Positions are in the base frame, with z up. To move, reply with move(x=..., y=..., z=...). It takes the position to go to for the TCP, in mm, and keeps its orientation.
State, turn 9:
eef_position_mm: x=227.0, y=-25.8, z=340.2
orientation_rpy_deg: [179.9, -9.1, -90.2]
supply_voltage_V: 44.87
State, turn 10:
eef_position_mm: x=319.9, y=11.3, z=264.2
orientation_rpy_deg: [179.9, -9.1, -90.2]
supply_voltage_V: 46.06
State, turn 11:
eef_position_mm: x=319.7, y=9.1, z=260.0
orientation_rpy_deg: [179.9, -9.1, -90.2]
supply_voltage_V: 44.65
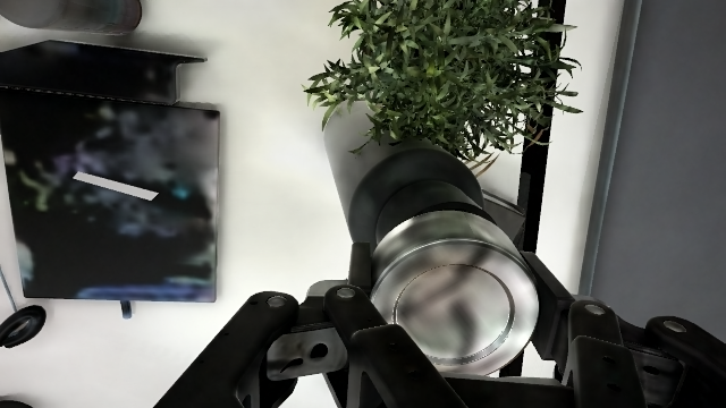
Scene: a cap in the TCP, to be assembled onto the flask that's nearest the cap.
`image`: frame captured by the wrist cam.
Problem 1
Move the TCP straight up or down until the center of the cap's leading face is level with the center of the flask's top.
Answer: move(x=319.7, y=9.1, z=242.6)
